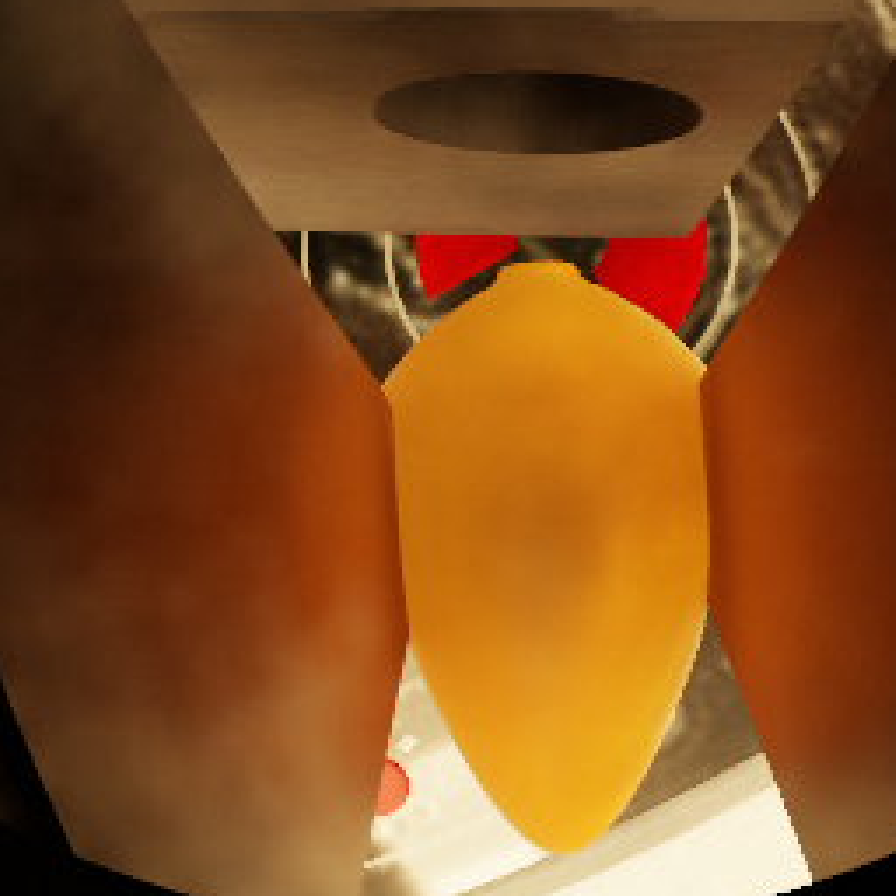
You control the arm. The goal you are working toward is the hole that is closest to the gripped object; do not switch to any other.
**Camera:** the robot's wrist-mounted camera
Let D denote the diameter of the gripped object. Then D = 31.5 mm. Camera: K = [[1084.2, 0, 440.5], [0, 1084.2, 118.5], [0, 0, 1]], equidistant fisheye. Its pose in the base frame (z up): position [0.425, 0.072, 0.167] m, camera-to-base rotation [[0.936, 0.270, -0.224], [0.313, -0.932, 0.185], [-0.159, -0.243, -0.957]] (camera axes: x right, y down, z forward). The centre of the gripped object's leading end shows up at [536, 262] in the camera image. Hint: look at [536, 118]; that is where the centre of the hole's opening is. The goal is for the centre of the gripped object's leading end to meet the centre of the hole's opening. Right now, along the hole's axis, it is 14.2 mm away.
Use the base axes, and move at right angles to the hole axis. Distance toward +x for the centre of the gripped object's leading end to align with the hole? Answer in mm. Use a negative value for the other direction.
-0.4
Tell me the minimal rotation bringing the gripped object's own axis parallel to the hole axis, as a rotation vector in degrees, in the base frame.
[0, 0, -5]
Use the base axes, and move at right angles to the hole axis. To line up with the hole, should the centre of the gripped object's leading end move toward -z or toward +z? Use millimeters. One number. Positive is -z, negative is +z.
1.7
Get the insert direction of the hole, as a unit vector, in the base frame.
[-0.28, 0.96, 0.00]
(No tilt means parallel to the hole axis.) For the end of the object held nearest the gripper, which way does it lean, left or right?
right
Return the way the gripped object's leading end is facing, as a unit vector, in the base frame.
[-0.37, 0.93, 0.00]
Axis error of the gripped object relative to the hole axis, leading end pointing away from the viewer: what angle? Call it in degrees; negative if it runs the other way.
0
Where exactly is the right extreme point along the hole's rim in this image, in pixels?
[701, 121]
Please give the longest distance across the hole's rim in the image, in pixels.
333 px
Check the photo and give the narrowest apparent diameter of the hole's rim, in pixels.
82 px
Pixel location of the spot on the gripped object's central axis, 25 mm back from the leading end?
[553, 532]
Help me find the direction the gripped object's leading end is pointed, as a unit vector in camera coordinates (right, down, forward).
[-0.05, -0.97, 0.25]
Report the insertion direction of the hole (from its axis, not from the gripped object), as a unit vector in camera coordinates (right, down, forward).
[0.04, -0.97, 0.24]
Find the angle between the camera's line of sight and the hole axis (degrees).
76°
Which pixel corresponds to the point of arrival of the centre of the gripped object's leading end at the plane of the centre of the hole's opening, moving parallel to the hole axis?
[539, 114]
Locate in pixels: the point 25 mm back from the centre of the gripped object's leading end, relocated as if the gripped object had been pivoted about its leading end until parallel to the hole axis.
[528, 532]
